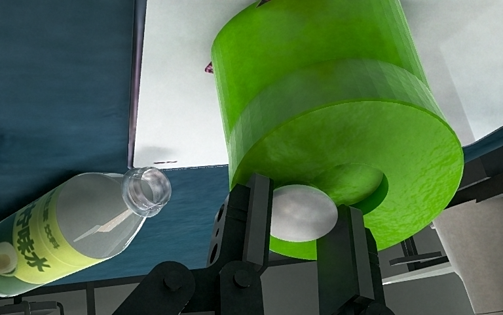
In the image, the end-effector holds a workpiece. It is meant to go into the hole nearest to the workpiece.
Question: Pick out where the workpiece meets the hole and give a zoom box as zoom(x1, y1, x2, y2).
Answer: zoom(160, 15, 460, 315)
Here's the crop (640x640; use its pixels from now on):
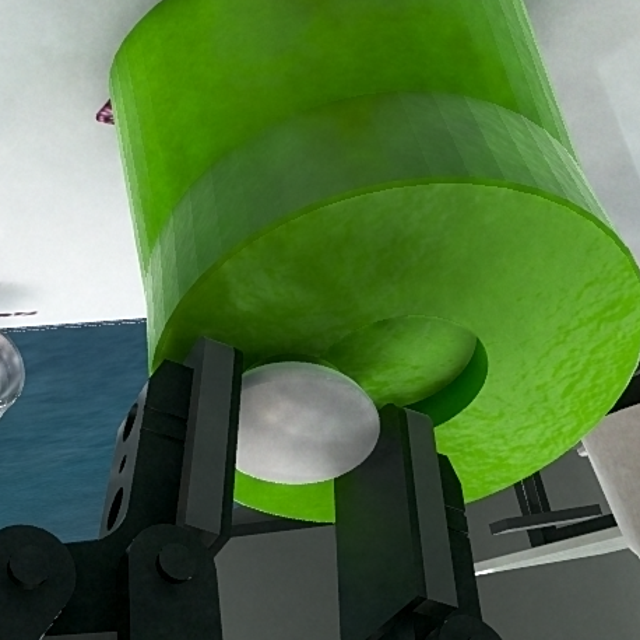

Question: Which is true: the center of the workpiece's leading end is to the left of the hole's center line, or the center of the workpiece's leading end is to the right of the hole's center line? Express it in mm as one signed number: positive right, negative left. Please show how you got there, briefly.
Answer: Leading end at (292, 392), hole at (397, 381)
Gap along the axis ≈ 1.9 mm
Pushed straight in, it lands at (291, 384)
Its miss has a component of 103.6 px left
Scale that way ≈ 5.78 px/mm
Offset = 103.6 / 5.78 = 17.9 mm
=> -17.9

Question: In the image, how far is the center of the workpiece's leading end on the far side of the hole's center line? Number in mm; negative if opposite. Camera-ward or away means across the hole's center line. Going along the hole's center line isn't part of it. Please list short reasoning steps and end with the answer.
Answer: Leading end at (292, 392), hole at (397, 381)
Gap along the axis ≈ 1.9 mm
Pushed straight in, it lands at (291, 384)
Its miss has a component of 20.5 px to the near side
Scale that way ≈ 3.79 px/mm
Offset = 20.5 / 3.79 = 5.4 mm
=> -5.4

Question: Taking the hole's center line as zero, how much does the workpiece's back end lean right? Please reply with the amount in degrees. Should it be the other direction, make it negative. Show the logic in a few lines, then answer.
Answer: Leading end at (292, 392)
10 mm back along its center line: (292, 437)
If it were straight, that would be at (301, 437)
The difference has a component of 8.1 px left
At about 6.07 px/mm, that's 8.1 / 6.07 = 1.3 mm
Its back end leans asin(1.3 / 10) = 7° that way, so its leading end points right
=> -7
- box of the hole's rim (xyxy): [307, 315, 488, 439]
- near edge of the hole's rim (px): (385, 319)
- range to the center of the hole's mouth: 17.7 cm
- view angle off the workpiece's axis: 48°
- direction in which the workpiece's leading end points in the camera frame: [0.07, -0.68, 0.73]
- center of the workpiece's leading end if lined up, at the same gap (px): (399, 389)
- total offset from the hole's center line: 18.7 mm
